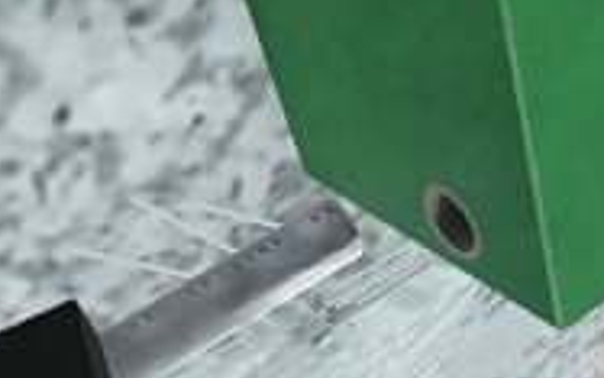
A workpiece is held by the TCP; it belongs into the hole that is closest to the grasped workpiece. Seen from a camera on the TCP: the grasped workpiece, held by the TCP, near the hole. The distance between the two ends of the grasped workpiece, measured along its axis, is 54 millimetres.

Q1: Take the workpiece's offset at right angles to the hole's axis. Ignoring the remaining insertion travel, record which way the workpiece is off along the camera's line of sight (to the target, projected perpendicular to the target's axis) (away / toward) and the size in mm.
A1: Toward, 6.1 mm

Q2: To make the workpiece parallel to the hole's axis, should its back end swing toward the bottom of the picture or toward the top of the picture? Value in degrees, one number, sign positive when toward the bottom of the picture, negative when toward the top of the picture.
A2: -1

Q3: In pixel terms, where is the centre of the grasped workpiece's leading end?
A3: (342, 226)

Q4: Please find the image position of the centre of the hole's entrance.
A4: (451, 222)

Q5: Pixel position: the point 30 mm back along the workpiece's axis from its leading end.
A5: (124, 359)

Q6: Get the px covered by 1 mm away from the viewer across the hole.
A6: 3.4

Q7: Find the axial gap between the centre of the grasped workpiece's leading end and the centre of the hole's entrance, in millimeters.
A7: 14.8 mm

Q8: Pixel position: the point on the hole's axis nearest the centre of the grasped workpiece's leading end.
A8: (357, 279)

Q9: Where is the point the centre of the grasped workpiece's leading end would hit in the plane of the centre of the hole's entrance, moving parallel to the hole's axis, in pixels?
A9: (441, 167)
